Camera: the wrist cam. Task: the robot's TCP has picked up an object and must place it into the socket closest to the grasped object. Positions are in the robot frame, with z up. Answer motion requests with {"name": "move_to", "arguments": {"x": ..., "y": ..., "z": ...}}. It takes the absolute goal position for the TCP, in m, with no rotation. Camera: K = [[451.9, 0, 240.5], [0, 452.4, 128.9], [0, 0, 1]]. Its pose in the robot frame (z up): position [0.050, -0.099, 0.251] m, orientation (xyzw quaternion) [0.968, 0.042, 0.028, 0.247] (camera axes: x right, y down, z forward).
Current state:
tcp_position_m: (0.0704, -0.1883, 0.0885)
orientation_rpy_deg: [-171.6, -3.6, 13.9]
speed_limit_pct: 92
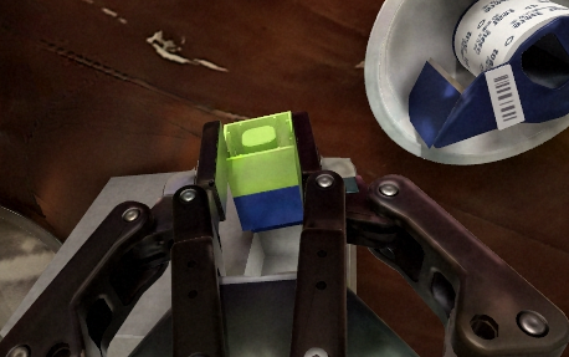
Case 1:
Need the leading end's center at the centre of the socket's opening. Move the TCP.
{"name": "move_to", "arguments": {"x": 0.0734, "y": -0.1964, "z": 0.1077}}
